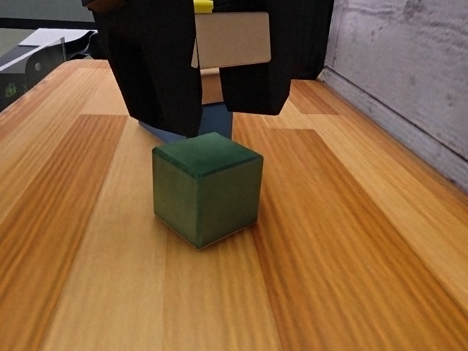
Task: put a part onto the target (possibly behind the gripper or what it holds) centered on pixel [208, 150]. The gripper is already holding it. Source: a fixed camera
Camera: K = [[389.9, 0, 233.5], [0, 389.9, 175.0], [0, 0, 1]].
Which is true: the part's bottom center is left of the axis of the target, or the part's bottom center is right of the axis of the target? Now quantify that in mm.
left, 1.4 mm
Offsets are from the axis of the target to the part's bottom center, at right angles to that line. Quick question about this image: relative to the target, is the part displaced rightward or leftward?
It's displaced leftward.
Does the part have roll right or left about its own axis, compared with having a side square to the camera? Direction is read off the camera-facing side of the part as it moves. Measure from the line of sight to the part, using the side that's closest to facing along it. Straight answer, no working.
right
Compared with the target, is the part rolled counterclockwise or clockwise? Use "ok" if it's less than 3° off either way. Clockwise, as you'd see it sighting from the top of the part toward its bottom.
clockwise
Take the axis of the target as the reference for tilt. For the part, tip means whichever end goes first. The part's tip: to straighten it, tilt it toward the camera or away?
Away, by 9°.
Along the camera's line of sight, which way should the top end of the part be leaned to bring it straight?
Toward the camera
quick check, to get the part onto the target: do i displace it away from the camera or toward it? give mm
away from the camera, 2.7 mm
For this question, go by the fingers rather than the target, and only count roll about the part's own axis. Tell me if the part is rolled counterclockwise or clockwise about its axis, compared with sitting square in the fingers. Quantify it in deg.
clockwise, 8°
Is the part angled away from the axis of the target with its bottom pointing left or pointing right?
right
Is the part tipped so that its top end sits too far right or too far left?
left
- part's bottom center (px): [206, 66]
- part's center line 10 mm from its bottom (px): [203, 33]
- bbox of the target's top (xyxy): [150, 130, 266, 177]
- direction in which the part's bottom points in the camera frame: [0.07, 0.95, 0.31]
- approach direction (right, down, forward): [-0.06, 0.89, 0.46]
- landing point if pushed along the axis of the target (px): [204, 153]
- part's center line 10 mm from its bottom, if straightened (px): [207, 33]
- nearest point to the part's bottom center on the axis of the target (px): [210, 65]
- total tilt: 12°
